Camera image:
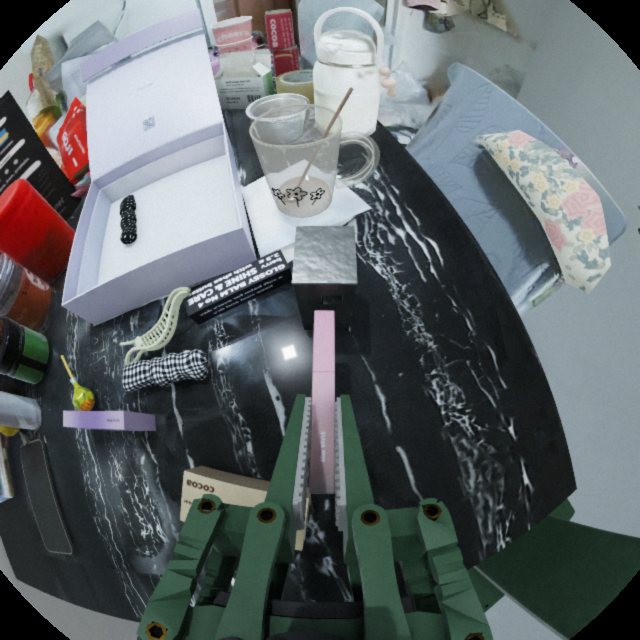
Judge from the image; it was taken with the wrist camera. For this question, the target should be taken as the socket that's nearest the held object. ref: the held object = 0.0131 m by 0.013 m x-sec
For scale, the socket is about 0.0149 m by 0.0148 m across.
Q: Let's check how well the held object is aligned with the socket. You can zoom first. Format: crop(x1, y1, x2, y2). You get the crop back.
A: crop(260, 260, 400, 400)
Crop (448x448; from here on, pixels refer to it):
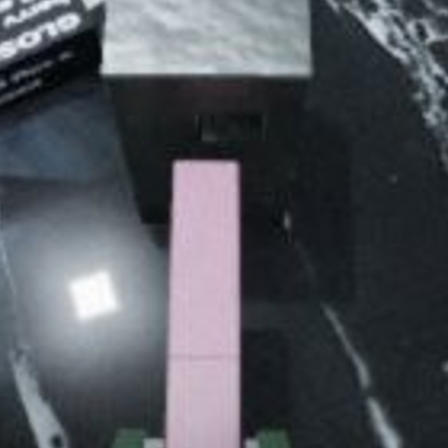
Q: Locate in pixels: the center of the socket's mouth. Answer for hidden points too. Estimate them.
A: (231, 128)
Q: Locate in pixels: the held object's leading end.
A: (205, 176)
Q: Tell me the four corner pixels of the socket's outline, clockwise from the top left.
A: (195, 113), (266, 113), (264, 142), (197, 141)
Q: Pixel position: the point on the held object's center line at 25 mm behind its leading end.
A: (204, 285)
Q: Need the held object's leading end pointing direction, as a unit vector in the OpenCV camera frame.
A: [0.02, -0.85, 0.52]
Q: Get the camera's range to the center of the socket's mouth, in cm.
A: 19.5 cm
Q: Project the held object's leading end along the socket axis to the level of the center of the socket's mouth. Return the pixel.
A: (206, 123)
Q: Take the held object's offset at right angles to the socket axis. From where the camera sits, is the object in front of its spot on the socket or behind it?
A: in front
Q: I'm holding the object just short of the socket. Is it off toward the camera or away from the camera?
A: It's off toward the camera.
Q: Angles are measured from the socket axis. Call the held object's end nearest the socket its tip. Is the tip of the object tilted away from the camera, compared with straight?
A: Yes
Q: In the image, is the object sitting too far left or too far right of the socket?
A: Left
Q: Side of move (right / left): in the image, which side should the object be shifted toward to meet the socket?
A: Right
